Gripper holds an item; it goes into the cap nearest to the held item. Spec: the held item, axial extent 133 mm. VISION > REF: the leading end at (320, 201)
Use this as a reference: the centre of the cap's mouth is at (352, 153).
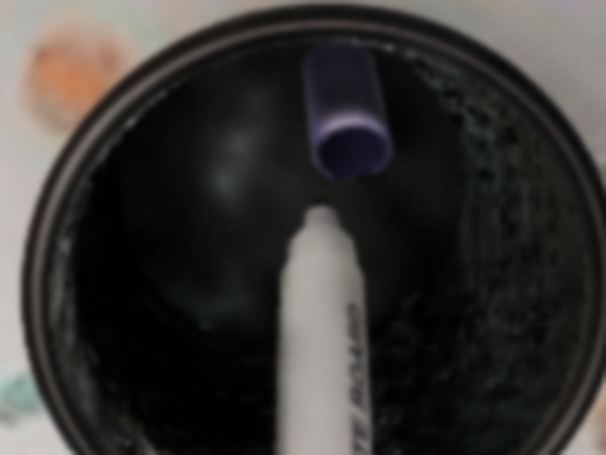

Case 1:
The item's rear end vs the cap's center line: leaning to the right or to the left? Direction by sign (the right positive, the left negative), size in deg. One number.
-4

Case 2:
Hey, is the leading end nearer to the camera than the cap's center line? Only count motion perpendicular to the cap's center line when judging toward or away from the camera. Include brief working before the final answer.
Leading end at (320, 201), cap at (352, 153)
Gap along the axis ≈ 3.6 mm
Pushed straight in, it lands at (319, 189)
Its miss has a component of 31.5 px further from the camera
Scale that way ≈ 3.51 px/mm
Offset = 31.5 / 3.51 = 9.0 mm
Answer: no

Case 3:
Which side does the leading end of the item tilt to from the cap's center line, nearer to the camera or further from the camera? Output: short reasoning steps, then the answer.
If it were straight, the item would be seen about 45° from end-on
It's seen about 35° from end-on
Its rear end leans 45 - 35 = 10° nearer to the camera, so its leading end points further from the camera
Answer: further

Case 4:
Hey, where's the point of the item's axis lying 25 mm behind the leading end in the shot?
(321, 277)

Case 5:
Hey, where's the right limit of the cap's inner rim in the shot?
(386, 148)

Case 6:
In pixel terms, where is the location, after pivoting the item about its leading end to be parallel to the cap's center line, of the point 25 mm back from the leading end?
(332, 291)

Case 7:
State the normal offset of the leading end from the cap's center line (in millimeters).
11.8 mm
